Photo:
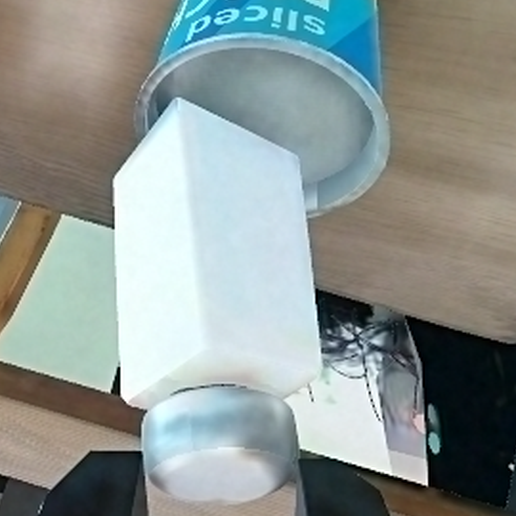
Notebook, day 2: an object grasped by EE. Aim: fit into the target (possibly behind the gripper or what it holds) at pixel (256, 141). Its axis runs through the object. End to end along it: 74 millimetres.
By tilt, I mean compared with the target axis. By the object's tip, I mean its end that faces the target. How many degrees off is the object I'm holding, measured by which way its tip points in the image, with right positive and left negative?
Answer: -14°
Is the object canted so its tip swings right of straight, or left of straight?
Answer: Left
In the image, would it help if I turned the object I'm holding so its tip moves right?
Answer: Yes
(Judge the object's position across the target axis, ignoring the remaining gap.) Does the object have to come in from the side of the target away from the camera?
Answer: Yes
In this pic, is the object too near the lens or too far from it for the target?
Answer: Too far
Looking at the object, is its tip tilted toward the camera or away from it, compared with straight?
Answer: away
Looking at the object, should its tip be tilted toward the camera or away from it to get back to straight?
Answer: toward
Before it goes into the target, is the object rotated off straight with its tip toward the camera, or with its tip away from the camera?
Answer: It's rotated with its tip away from the camera.
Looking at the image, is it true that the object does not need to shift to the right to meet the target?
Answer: No
